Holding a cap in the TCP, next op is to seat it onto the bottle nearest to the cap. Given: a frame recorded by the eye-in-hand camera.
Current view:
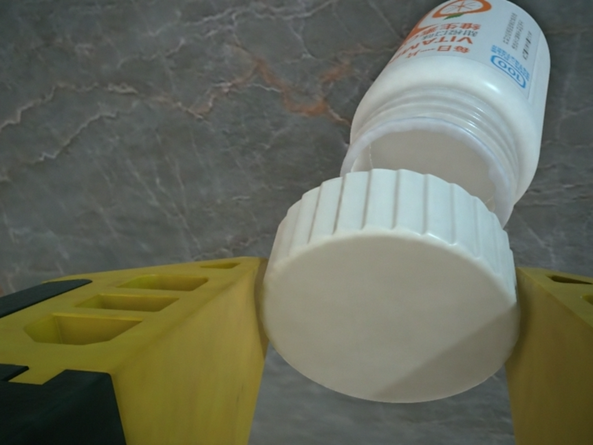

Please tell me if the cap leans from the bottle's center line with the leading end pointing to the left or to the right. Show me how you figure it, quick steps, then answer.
Leading end at x=388, y=265
10 mm back along its center line: x=385, y=306
If it were straight, that would be at x=374, y=302
The difference has a component of 12.2 px to the right
At about 6.13 px/mm, that's 12.2 / 6.13 = 2.0 mm
Its rear end leans asin(2.0 / 10) = 12° that way, so its leading end points to the left
Answer: left
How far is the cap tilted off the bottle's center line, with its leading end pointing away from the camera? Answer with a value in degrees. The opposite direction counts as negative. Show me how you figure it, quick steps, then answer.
Leading end at x=388, y=265
10 mm back along its center line: x=385, y=306
If it were straight, that would be at x=374, y=302
The difference has a component of 0.9 px further from the camera
At about 4.31 px/mm, that's 0.9 / 4.31 = 0.2 mm
Its rear end leans asin(0.2 / 10) = 1° that way, so its leading end points nearer to the camera
Answer: -1
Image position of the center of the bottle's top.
x=419, y=198
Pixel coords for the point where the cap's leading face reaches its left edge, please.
x=275, y=237
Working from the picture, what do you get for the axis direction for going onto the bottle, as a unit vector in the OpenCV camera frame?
[0.36, -0.55, 0.75]
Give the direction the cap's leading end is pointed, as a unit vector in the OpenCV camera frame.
[0.17, -0.63, 0.76]
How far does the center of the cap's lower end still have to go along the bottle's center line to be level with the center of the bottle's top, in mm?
23.6 mm
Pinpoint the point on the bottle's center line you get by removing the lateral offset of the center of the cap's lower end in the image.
x=393, y=267
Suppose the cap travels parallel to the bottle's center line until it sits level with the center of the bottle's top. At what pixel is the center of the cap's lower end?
x=415, y=196
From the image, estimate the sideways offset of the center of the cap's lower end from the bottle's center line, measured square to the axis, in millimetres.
0.9 mm
